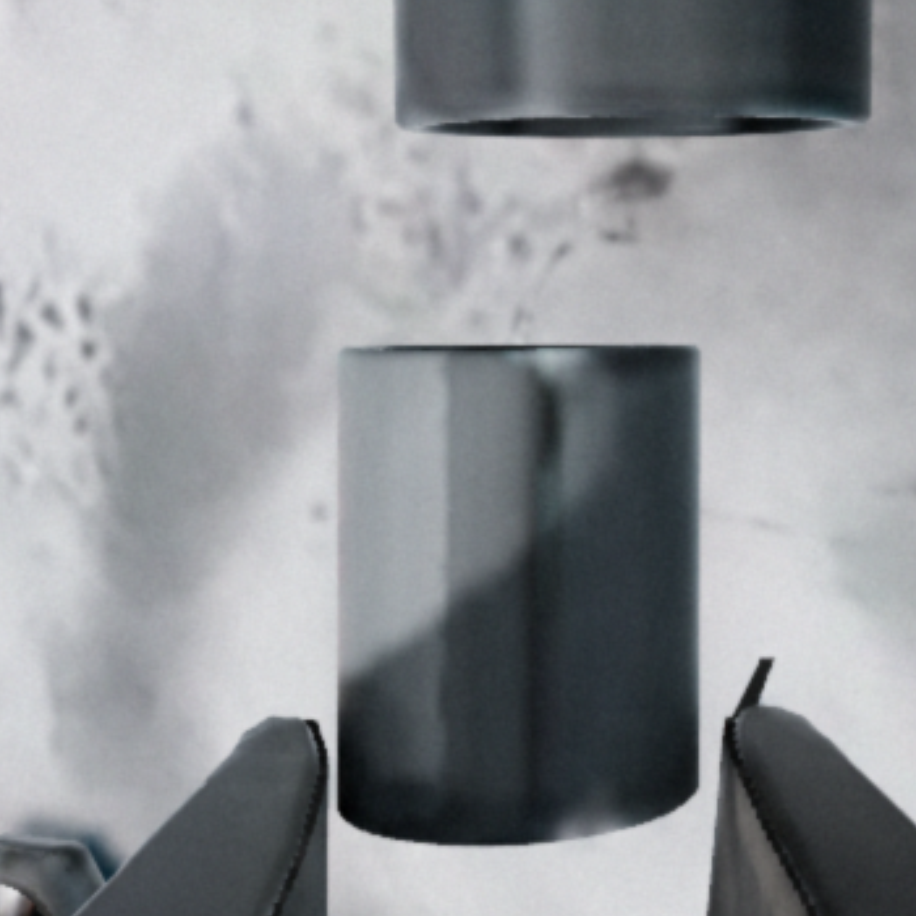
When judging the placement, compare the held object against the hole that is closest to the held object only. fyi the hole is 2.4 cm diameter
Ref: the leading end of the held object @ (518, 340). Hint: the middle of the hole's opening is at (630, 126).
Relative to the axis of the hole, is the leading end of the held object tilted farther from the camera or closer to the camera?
Farther
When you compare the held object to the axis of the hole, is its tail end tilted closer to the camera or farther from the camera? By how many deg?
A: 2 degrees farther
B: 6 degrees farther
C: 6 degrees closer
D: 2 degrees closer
C
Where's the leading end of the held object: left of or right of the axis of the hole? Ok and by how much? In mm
Left, 6.2 mm
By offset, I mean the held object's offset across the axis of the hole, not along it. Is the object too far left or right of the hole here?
left
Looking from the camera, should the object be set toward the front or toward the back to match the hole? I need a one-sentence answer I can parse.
It should be set toward the back.
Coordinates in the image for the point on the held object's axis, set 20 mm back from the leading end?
(517, 720)
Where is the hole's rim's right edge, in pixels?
(838, 125)
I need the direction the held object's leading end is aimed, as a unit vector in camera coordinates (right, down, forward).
[0.00, -1.00, -0.01]
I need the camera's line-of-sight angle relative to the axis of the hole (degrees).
87 degrees
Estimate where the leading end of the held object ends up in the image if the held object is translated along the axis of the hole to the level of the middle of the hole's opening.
(517, 115)
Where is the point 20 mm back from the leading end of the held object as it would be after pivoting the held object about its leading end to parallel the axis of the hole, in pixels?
(519, 711)
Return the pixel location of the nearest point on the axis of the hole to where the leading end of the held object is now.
(629, 325)
